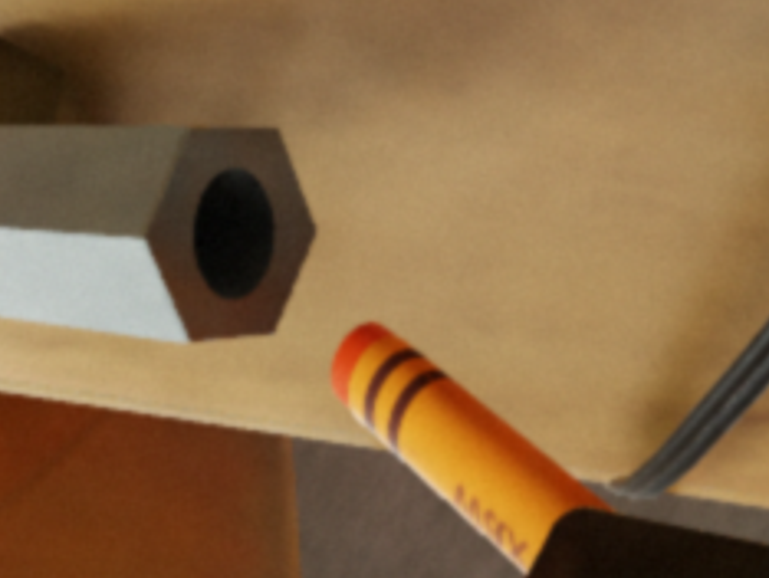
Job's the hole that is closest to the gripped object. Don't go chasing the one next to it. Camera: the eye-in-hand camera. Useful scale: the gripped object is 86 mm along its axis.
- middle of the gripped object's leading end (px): [358, 360]
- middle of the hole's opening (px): [234, 234]
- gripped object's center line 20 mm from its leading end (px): [468, 455]
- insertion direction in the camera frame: [-0.66, -0.18, 0.73]
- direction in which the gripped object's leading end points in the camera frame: [-0.41, -0.51, 0.76]
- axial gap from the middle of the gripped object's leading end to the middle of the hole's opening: 3.3 mm
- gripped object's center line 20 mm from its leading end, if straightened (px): [524, 383]
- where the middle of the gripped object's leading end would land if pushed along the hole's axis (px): [333, 356]
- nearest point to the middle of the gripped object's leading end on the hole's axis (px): [259, 236]

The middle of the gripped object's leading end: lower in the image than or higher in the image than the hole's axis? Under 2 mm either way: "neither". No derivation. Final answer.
lower

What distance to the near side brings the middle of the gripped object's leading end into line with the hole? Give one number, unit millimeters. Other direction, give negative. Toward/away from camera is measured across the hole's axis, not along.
15.2

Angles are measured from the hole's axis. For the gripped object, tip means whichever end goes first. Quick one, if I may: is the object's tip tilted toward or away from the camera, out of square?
Away

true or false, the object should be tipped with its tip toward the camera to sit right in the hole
true

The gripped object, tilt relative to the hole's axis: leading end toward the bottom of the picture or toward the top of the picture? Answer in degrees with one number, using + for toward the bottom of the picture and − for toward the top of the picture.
-19.7
